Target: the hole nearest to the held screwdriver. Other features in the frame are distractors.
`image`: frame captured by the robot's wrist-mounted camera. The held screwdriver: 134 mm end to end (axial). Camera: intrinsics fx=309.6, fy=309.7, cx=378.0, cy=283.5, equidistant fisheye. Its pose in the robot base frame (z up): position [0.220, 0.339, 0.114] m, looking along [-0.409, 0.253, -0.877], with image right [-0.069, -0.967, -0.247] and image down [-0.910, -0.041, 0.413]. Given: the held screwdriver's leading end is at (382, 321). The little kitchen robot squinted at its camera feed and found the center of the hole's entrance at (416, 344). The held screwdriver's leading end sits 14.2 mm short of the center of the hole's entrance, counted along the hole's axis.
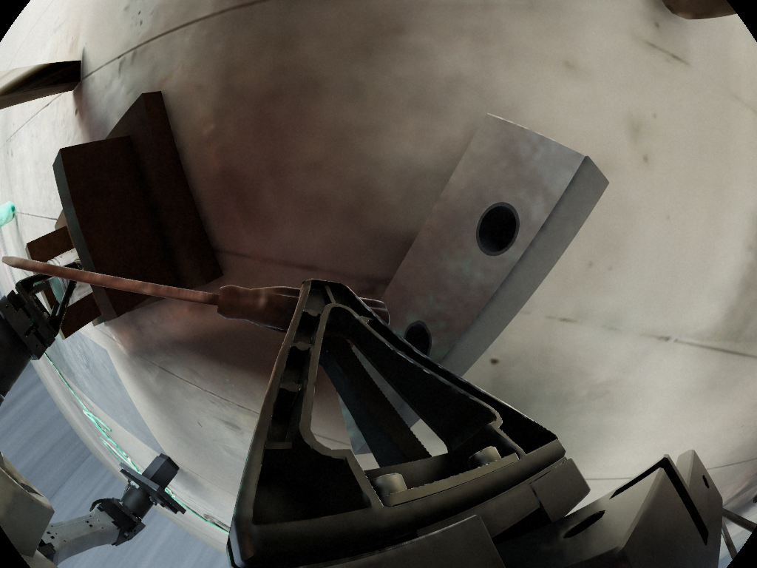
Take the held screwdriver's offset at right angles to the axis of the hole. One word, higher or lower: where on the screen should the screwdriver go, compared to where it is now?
lower
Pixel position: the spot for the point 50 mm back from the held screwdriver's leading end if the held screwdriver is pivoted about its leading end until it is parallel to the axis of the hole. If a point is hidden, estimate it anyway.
(235, 300)
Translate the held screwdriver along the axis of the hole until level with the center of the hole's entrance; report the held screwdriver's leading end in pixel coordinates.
(414, 325)
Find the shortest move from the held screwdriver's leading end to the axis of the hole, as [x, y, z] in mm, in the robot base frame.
[-5.0, -1.1, 4.9]
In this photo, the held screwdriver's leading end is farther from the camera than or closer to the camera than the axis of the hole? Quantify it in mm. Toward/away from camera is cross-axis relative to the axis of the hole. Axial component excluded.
Farther, 1.8 mm
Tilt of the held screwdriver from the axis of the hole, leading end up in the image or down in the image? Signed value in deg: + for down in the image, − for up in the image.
-1
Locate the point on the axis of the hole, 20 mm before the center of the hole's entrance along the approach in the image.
(368, 340)
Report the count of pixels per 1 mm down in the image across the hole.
2.7
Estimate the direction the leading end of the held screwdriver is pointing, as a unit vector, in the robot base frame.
[-0.40, -0.72, -0.57]
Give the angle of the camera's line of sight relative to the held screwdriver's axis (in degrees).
59 degrees
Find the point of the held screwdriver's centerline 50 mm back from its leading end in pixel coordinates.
(235, 302)
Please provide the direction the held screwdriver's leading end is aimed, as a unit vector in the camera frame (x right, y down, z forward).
[0.86, 0.15, 0.48]
